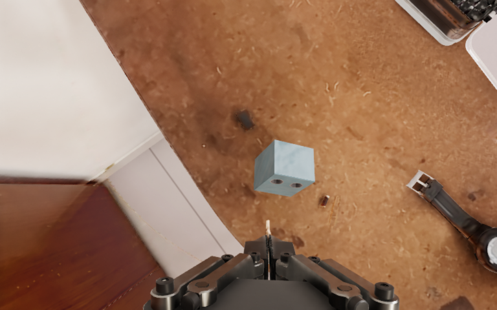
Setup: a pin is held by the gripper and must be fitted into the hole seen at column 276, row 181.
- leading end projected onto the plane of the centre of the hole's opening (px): (268, 180)
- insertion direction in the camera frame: [0.04, -0.90, 0.44]
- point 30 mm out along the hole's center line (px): (276, 221)
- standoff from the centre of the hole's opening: 30.0 mm
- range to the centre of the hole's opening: 25.5 cm
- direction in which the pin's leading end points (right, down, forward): [0.03, -0.91, 0.42]
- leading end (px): (268, 220)
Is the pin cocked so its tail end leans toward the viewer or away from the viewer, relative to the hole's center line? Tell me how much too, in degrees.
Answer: Unclear from this view: somewhere between 13° toward and 17° away. A closer look or another angle would help.
